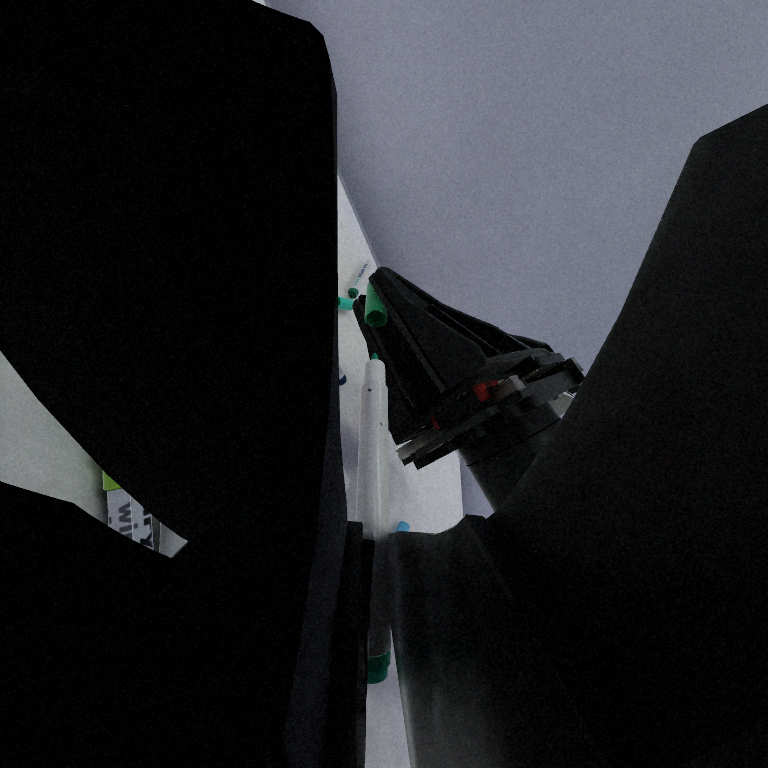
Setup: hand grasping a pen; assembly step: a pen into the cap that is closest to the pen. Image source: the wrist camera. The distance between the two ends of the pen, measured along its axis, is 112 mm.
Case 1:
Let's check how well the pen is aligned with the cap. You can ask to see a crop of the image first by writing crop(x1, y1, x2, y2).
crop(300, 260, 450, 410)
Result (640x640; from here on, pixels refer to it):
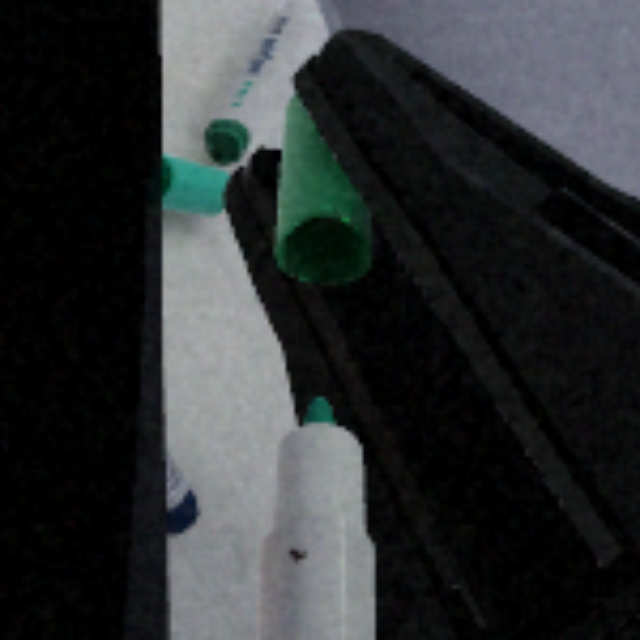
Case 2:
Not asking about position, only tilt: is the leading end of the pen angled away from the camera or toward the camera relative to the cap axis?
toward
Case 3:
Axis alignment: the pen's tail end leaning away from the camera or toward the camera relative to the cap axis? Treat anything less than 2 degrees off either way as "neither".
away
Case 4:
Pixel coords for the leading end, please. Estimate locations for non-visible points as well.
(320, 398)
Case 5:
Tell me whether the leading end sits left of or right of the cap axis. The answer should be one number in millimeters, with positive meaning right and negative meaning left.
0.0
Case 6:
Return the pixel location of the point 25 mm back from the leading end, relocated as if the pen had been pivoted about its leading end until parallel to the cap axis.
(315, 578)
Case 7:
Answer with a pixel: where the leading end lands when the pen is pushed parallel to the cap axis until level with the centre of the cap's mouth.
(324, 252)
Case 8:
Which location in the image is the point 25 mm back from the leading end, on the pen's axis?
(317, 601)
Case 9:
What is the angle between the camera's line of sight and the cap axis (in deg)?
38 degrees
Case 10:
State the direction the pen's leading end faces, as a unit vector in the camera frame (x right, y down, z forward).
[0.00, -0.87, 0.49]
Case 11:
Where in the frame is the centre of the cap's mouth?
(324, 250)
